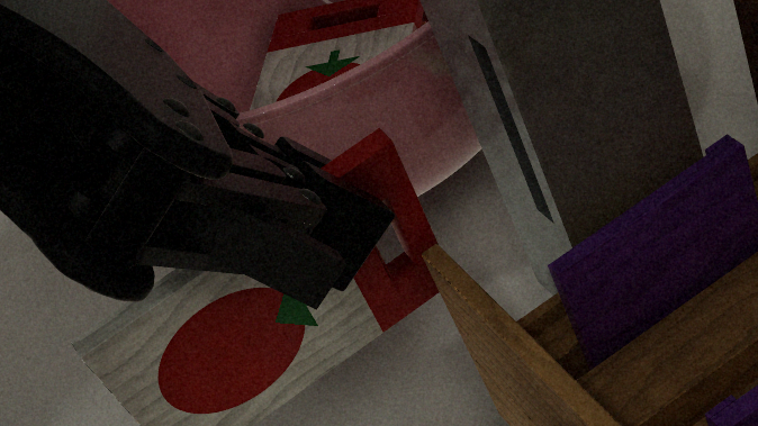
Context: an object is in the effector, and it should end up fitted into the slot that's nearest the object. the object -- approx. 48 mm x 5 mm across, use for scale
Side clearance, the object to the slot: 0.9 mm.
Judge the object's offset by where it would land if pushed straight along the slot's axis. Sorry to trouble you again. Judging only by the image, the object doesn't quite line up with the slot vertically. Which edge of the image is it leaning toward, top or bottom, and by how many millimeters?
Bottom, 2 mm
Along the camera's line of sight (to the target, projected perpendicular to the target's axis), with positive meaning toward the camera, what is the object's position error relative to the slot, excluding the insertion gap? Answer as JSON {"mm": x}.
{"mm": 5}
